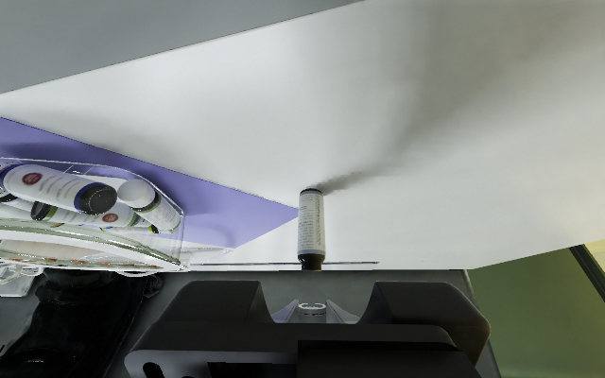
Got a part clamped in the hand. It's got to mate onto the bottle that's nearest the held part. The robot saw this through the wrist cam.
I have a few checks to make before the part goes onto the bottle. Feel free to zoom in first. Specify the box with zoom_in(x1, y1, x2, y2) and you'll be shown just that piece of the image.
zoom_in(270, 240, 370, 340)
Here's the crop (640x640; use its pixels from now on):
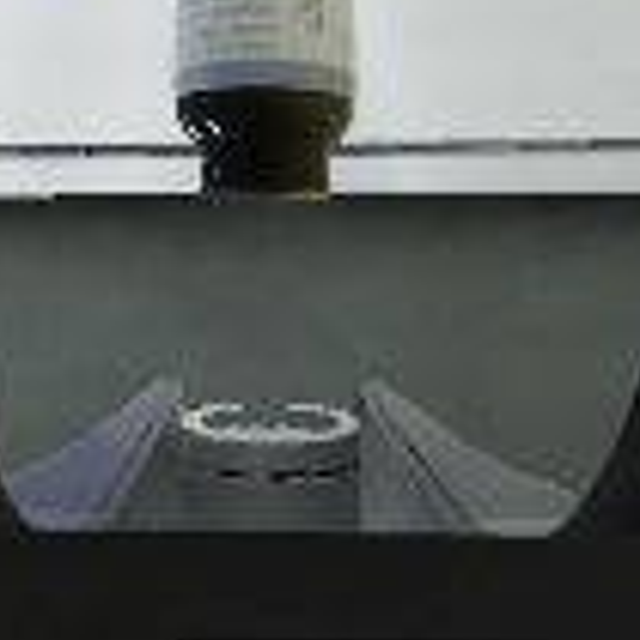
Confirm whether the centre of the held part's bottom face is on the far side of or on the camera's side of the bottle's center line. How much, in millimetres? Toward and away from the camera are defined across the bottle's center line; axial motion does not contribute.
Can't tell exactly from this view: somewhere between 5.0 mm to the camera's side and 22.0 mm to the far side. A closer look or another angle would help.
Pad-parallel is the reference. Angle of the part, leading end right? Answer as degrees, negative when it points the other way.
0
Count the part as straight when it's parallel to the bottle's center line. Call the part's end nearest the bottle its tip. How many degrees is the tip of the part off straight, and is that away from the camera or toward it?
9°, toward the camera
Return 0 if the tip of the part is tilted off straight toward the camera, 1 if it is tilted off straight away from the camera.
0
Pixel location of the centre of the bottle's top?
(265, 193)
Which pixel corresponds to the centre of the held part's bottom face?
(269, 420)
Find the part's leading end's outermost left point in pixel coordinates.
(178, 418)
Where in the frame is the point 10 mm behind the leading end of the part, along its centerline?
(270, 521)
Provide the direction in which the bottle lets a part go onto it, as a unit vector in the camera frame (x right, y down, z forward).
[0.02, -0.87, 0.49]
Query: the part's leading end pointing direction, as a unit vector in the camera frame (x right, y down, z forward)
[0.01, -0.93, 0.36]
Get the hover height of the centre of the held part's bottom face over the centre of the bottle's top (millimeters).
24.4
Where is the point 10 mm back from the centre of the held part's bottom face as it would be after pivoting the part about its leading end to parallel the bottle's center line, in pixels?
(270, 524)
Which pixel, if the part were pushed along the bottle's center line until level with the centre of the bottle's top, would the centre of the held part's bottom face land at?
(268, 195)
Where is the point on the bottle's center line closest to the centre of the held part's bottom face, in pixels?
(266, 421)
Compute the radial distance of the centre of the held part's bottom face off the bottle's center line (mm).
2.6
